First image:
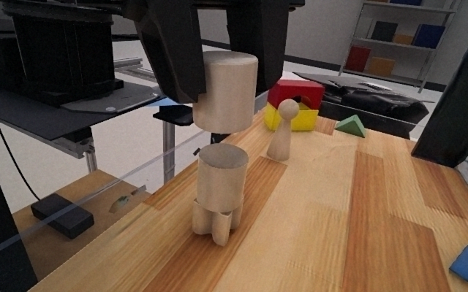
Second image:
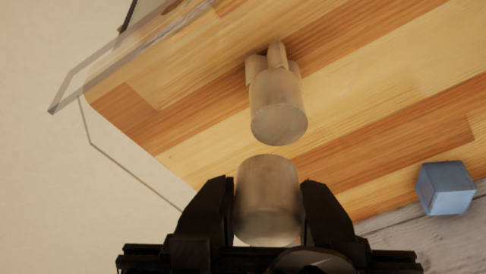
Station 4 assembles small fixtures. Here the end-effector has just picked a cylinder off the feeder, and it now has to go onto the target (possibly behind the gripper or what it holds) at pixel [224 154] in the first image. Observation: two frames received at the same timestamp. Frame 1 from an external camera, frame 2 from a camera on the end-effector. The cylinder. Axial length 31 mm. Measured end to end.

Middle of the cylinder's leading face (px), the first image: (223, 121)
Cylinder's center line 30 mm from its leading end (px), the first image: (224, 57)
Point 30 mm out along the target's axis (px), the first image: (229, 104)
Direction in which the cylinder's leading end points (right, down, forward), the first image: [-0.04, 0.87, 0.49]
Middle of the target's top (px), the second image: (279, 126)
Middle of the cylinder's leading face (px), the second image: (267, 174)
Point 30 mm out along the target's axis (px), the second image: (285, 172)
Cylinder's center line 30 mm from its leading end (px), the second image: (266, 229)
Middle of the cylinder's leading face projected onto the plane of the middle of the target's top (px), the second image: (264, 137)
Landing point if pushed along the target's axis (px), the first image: (218, 163)

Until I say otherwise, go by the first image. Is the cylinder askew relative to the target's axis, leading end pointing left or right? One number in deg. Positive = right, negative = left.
4.3

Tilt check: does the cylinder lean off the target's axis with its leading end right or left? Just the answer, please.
Right

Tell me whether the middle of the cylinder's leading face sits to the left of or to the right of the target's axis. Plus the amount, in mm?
Left, 2.4 mm

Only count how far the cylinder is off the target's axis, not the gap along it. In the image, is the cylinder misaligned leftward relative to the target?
Yes

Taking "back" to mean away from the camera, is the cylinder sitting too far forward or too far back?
too far forward

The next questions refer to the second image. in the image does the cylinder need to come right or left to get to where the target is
right

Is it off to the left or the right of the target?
left
